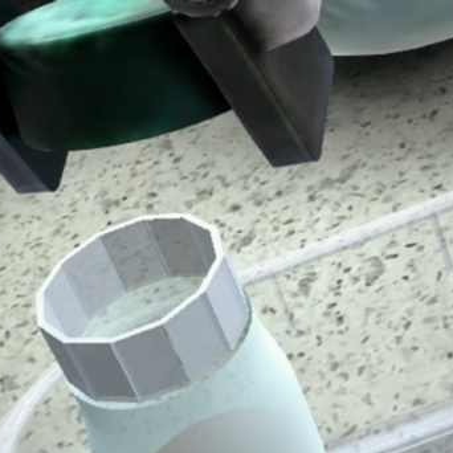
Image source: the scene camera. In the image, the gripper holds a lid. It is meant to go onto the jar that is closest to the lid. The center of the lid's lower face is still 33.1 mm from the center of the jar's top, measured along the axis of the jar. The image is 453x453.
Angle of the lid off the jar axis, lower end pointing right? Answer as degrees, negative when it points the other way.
-8
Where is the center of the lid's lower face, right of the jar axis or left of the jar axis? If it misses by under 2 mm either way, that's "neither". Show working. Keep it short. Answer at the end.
Lower end at (149, 105), jar at (128, 275)
Gap along the axis ≈ 33.1 mm
Pushed straight on, it lands at (217, 263)
Its miss has a component of 86.1 px right
Scale that way ≈ 5.69 px/mm
Offset = 86.1 / 5.69 = 15.1 mm
Answer: right
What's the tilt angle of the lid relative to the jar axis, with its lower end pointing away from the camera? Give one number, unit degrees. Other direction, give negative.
-13
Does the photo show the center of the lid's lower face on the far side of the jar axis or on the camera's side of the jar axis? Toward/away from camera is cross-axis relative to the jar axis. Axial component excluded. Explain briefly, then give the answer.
Lower end at (149, 105), jar at (128, 275)
Gap along the axis ≈ 33.1 mm
Pushed straight on, it lands at (217, 263)
Its miss has a component of 26.3 px towards the camera
Scale that way ≈ 3.12 px/mm
Offset = 26.3 / 3.12 = 8.4 mm
Answer: camera's side
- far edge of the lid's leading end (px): (130, 81)
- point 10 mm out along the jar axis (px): (107, 231)
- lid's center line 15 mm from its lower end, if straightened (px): (114, 25)
